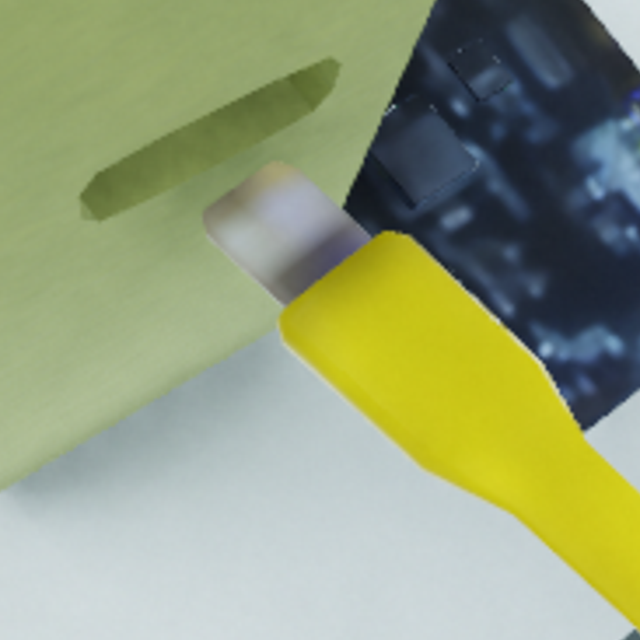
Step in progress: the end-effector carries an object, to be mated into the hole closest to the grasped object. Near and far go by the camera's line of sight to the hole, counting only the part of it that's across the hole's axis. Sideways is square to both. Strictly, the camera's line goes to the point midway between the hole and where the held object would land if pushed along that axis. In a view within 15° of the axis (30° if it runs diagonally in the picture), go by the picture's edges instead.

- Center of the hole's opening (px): (214, 139)
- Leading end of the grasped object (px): (239, 189)
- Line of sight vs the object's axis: 74.7°
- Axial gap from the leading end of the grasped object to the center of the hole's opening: 2.1 mm
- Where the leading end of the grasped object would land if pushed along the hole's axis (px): (213, 157)
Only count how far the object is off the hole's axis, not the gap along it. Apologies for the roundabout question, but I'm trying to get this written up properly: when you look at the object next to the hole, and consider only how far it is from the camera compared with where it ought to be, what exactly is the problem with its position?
It's too far from the camera
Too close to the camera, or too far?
Too far.
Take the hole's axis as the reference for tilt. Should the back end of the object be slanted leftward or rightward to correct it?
It should be slanted leftward.
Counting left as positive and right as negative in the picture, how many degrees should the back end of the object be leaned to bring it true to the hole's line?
8.3°
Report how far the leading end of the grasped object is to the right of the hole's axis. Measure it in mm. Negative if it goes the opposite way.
-0.6
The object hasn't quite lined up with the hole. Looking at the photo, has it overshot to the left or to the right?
It has overshot to the left.
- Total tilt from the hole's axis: 9.2°
